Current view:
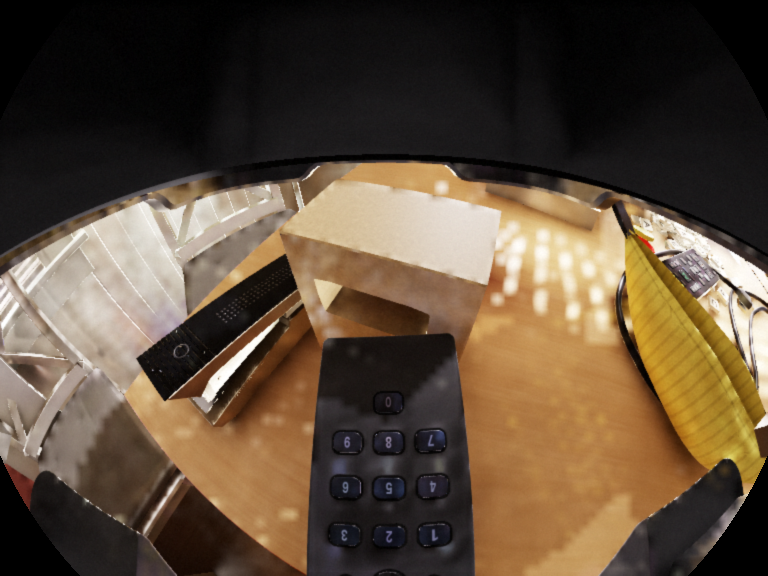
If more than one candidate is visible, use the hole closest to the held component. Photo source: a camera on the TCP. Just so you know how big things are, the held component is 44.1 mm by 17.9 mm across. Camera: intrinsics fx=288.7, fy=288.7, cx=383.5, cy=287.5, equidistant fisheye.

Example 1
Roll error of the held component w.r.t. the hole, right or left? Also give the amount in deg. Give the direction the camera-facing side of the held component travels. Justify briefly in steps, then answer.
Across its leading end, its midline runs from (329, 348) to (450, 343)
Matched to the hole, that would run from (328, 347) to (450, 344)
So it's rolled about 2° left
Answer: left, 2°
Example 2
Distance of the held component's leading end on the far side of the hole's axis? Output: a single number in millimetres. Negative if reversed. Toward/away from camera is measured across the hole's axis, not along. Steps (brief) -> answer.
Leading end at (389, 346), hole at (369, 311)
Gap along the axis ≈ 12.6 mm
Pushed straight in, it lands at (402, 320)
Its miss has a component of 7.9 px closer to the camera
Scale that way ≈ 1.41 px/mm
Offset = 7.9 / 1.41 = 5.6 mm
Answer: -5.6
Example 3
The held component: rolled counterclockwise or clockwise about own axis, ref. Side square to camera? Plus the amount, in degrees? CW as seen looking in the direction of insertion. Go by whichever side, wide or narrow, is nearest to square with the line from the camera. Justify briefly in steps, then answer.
Across its leading end, its midline runs from (329, 348) to (450, 343)
Square to the camera, that would run from (328, 346) to (449, 344)
So it's rolled about 3° counterclockwise
Answer: counterclockwise, 3°
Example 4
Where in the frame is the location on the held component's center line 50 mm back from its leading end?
(390, 492)
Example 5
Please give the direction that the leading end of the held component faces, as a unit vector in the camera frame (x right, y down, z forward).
[0.00, -0.77, 0.64]
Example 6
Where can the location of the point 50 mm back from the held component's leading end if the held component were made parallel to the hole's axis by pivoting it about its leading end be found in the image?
(323, 477)
